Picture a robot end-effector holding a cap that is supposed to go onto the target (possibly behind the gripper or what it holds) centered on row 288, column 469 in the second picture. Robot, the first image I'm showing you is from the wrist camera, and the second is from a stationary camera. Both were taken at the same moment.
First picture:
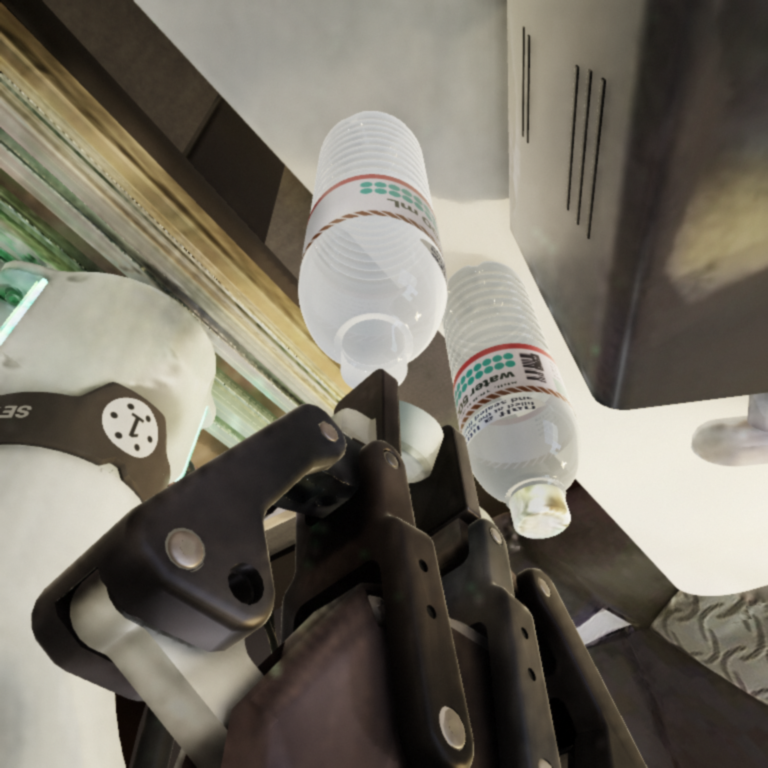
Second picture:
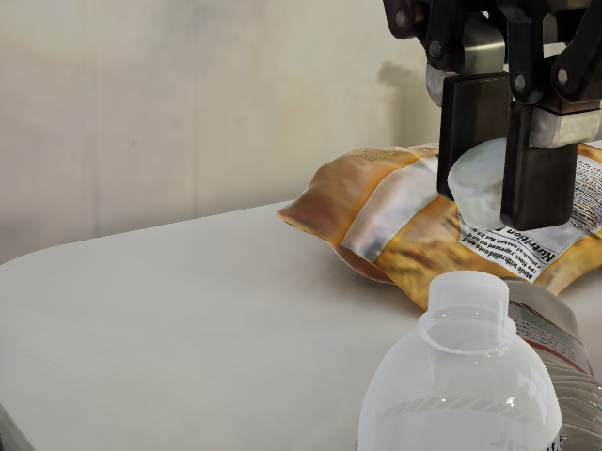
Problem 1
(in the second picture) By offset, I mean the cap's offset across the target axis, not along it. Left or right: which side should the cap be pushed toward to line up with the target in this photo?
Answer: left

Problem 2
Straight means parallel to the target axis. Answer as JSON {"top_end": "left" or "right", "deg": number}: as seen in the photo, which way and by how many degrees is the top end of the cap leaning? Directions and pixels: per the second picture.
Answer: {"top_end": "left", "deg": 23}

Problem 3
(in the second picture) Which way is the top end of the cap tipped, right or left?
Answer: It's tipped left.

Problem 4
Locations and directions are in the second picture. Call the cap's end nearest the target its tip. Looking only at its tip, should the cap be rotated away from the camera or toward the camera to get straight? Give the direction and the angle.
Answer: Toward the camera, 10°

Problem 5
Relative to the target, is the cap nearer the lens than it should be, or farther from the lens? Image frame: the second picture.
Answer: Farther
